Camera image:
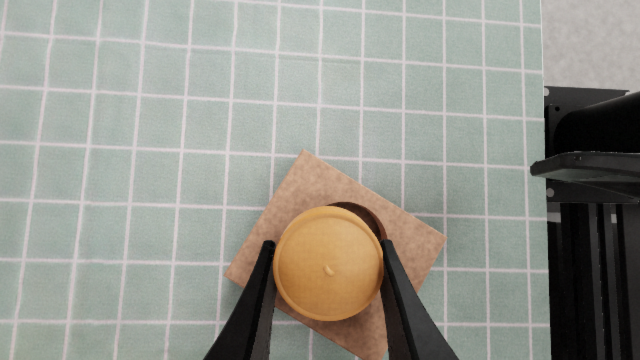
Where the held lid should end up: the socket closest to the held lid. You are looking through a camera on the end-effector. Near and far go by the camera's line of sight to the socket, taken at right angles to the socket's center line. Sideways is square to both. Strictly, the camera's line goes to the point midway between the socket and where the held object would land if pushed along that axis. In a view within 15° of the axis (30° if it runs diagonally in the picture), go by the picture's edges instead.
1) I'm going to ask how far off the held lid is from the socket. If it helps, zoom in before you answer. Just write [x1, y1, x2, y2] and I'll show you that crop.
[200, 110, 450, 360]
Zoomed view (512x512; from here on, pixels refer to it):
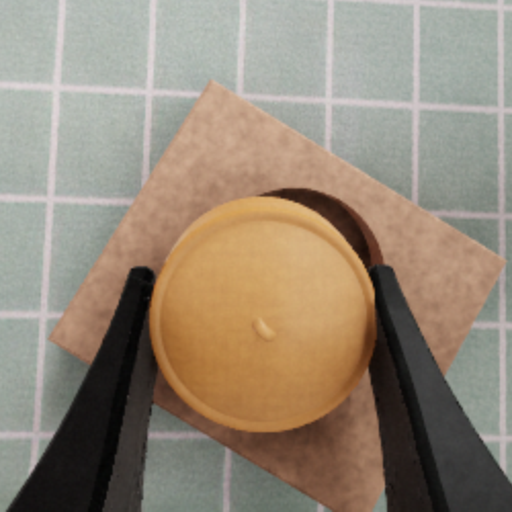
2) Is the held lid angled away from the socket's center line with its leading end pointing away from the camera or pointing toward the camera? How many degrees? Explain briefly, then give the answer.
Leading end at (261, 296)
20 mm back along its center line: (263, 327)
If it were straight, that would be at (268, 317)
The difference has a component of 6.7 px away from the camera
At about 3.88 px/mm, that's 6.7 / 3.88 = 1.7 mm
Its tail end leans asin(1.7 / 20) = 5° that way, so its leading end points toward the camera
Answer: Toward, 5°
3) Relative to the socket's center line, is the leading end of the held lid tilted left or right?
Right
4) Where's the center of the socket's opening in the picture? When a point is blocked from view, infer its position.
(295, 280)
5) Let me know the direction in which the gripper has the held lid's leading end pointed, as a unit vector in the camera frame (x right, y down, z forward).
[0.00, -0.06, 1.00]
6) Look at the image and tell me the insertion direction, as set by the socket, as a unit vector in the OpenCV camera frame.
[-0.05, 0.06, 1.00]
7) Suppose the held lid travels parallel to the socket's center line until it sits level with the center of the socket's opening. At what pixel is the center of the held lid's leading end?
(257, 283)
